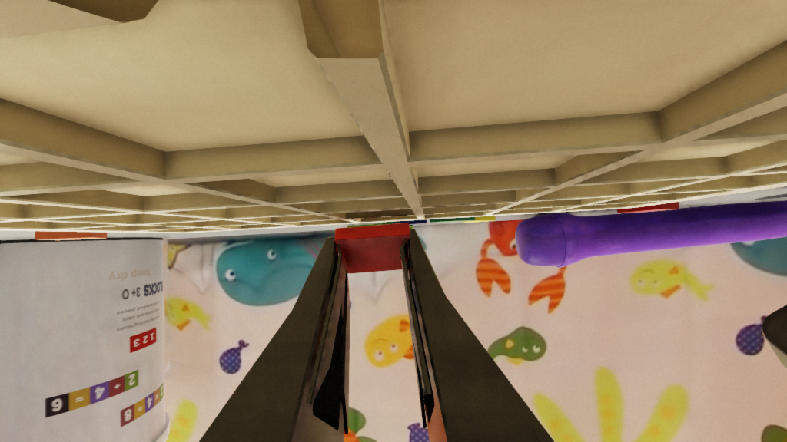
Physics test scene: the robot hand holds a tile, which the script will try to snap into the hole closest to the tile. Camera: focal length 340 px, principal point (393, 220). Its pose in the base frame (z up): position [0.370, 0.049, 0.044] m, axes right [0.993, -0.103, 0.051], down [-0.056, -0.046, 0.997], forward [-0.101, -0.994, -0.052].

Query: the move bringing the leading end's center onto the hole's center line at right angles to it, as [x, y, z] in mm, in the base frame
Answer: [1.5, 10.1, 0.0]
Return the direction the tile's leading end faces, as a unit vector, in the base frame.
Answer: [-0.06, -0.53, -0.85]
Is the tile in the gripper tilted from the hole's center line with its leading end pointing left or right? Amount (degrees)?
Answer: 1 degree right
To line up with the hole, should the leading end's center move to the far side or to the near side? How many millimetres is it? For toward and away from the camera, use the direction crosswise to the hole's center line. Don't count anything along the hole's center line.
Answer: Hard to tell from this view: somewhere between 25.0 mm to the near side and 6.0 mm to the near side. I'd look again from closer, or from another side.
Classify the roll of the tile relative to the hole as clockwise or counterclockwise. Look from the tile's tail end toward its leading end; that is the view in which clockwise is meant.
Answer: clockwise
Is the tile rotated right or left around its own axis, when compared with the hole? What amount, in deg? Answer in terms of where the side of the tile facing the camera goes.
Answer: 4 degrees right
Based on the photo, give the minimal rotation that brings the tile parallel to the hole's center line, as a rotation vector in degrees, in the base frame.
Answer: [32, -4, 0]
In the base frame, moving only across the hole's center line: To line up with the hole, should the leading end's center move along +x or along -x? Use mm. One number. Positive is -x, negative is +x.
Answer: -1.5
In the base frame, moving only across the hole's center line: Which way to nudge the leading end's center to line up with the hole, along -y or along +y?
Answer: +y
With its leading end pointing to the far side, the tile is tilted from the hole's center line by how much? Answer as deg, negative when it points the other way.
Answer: 32
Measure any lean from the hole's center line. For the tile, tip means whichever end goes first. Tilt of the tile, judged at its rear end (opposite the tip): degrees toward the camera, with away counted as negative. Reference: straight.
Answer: 32°
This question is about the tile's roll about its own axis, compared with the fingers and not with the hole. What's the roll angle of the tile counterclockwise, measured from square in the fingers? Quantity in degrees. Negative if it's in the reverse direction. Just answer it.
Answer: 1
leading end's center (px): (375, 244)
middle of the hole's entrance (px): (374, 214)
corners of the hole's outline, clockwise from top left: (324, 214), (411, 208), (414, 214), (345, 218)
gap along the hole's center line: 10.2 mm
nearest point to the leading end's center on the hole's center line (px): (375, 244)
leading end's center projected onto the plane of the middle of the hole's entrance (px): (374, 216)
